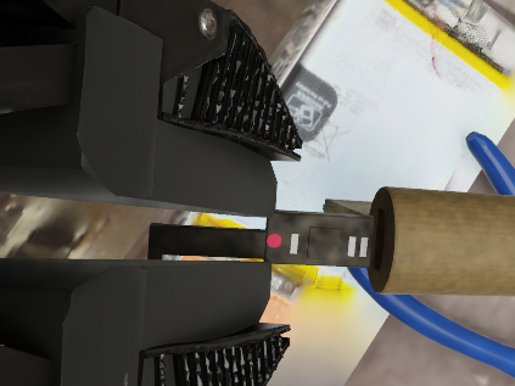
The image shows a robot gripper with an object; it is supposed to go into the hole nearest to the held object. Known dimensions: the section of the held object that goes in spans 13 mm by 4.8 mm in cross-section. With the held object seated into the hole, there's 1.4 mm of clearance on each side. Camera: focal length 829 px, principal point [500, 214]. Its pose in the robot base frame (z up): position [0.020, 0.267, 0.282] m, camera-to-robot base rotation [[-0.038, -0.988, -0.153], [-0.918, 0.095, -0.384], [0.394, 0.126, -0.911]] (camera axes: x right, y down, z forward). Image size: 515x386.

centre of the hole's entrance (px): [379, 239]
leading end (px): [371, 241]
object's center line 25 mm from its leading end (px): [269, 236]
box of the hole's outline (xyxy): [373, 208, 385, 271]
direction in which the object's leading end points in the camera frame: [0.94, 0.06, 0.34]
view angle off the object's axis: 78.8°
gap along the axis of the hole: 2.1 mm
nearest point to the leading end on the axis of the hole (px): [371, 239]
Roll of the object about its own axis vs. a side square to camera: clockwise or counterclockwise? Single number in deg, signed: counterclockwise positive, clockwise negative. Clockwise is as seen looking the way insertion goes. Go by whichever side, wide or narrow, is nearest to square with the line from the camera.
-13.7
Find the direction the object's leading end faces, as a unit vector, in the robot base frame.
[-0.15, -0.99, 0.07]
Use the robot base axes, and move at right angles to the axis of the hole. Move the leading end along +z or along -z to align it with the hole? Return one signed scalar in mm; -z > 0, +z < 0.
0.1
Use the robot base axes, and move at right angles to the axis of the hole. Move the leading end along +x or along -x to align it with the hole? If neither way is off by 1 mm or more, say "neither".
neither
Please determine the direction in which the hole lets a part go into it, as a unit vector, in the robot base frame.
[-0.15, -0.99, 0.00]
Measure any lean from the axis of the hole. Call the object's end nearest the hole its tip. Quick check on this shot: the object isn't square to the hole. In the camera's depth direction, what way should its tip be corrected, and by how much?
Away from the camera, 3.8°
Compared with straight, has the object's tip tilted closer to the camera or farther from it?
Closer to the camera.
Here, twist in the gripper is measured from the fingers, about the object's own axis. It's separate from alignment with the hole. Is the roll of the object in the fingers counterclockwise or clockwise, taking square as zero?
clockwise
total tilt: 3.9°
